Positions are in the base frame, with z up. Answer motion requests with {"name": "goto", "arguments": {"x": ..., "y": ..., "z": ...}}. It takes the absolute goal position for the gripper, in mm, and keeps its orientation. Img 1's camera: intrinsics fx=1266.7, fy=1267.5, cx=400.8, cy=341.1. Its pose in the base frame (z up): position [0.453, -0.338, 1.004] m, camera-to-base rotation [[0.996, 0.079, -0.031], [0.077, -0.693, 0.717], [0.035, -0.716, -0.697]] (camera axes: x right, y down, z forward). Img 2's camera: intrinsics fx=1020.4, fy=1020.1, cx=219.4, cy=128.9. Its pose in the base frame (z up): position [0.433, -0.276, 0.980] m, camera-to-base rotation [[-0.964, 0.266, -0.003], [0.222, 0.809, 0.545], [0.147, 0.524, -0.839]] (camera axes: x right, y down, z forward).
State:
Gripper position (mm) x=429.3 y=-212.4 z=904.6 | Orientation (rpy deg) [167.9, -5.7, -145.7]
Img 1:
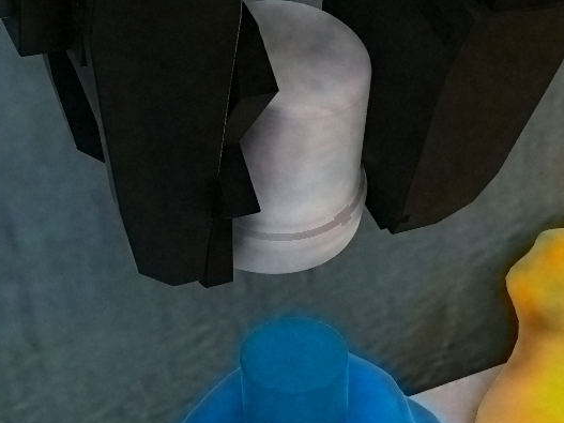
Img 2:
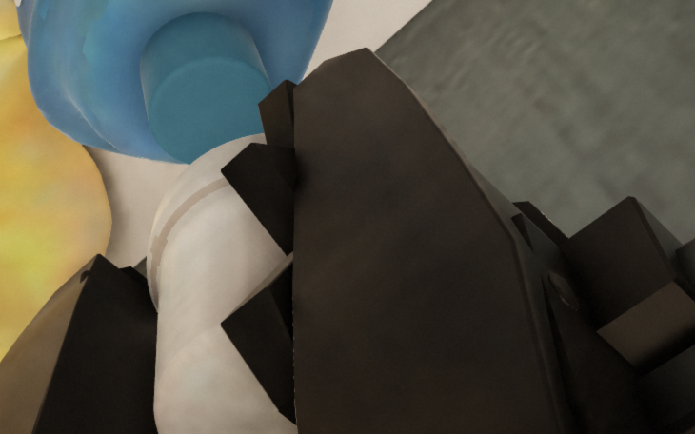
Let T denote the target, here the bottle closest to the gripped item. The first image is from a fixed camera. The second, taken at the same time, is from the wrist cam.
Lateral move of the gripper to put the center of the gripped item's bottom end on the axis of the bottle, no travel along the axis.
{"name": "goto", "arguments": {"x": 432.3, "y": -211.1, "z": 904.6}}

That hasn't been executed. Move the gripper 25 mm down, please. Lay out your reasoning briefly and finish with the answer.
Now at x=429.3 y=-212.4 z=904.6
Move by x=0.0 y=0.0 z=-25.0
x: 429.3 + 0.0 = 429.3
y: -212.4 + 0.0 = -212.4
z: 904.6 - 25.0 = 879.6
Answer: {"name": "goto", "arguments": {"x": 429.3, "y": -212.4, "z": 879.6}}
